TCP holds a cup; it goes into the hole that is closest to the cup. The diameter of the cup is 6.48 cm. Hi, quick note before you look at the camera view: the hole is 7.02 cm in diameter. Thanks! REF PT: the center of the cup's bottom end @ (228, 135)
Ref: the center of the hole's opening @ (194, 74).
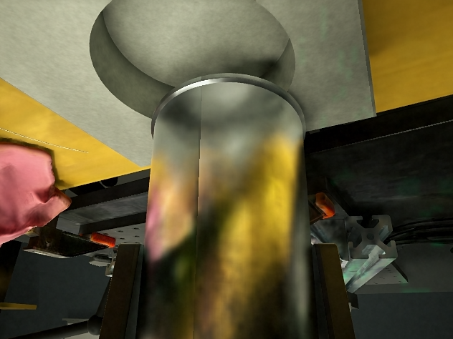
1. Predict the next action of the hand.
Tilt the cup's back end 9.5° away from the camera, pivoting on its leading end. Shift the cup 14.4 mm left and 28.9 mm towards the camera. Then guide it straight in.
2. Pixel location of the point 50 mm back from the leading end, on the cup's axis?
(227, 245)
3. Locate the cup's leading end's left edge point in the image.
(151, 130)
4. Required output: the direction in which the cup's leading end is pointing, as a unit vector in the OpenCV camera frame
[0.01, -0.82, 0.58]
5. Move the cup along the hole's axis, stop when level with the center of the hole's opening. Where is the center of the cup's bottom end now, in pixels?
(228, 123)
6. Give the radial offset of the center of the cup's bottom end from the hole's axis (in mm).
32.3 mm
